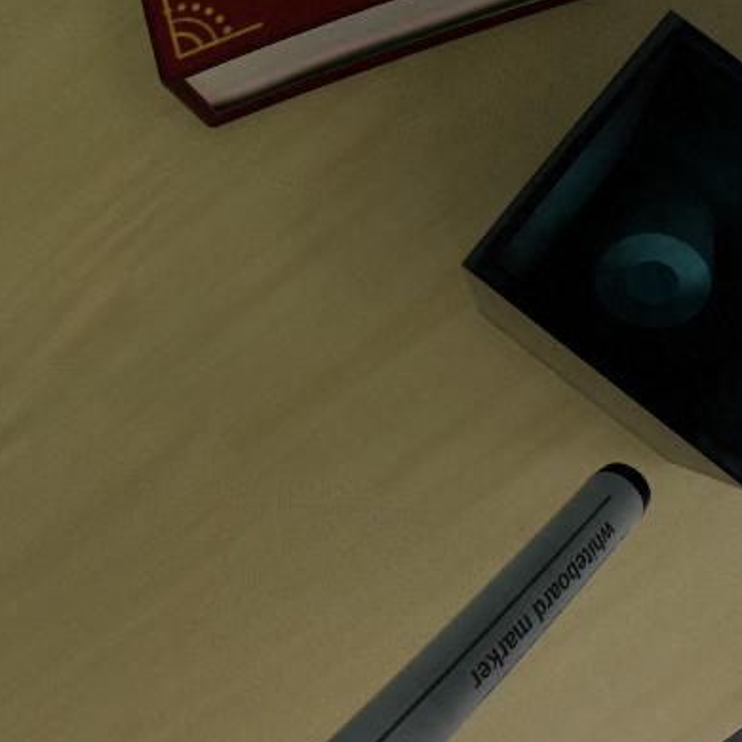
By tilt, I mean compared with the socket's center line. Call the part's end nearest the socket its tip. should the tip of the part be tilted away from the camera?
no

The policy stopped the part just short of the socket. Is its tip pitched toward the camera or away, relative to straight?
Its tip is pitched away from the camera.

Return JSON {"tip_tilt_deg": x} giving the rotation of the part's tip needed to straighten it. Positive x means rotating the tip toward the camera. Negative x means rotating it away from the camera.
{"tip_tilt_deg": 8}

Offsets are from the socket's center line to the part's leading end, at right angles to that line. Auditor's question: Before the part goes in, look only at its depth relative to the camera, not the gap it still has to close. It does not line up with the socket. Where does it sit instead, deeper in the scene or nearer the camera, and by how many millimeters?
Nearer the camera, 2.7 mm

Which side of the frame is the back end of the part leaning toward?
Left

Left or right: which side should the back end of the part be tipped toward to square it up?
Right

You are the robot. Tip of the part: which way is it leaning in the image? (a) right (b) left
a

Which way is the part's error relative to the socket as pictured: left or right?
Right

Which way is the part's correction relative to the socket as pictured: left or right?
Left
